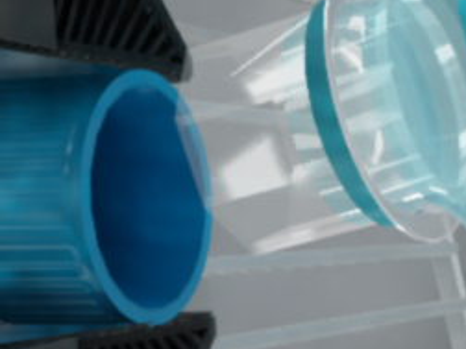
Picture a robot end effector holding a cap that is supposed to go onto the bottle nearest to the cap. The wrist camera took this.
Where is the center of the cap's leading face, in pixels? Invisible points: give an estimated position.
(153, 198)
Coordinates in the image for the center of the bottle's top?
(241, 148)
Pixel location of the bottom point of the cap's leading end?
(168, 324)
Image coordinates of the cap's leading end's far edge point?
(210, 179)
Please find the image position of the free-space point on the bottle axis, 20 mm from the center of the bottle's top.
(98, 189)
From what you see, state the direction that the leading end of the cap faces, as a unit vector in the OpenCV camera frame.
[0.98, -0.02, -0.20]
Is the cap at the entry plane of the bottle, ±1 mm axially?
no
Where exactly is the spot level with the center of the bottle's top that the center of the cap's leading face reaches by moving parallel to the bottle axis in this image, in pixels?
(266, 166)
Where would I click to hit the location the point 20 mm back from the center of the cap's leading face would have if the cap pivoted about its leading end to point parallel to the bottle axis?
(20, 235)
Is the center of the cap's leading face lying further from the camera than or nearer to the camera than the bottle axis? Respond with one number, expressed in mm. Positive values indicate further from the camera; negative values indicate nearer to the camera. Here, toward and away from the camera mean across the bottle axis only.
4.6
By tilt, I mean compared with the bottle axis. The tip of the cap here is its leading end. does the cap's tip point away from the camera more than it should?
yes
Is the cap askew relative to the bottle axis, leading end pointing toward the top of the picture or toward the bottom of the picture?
down
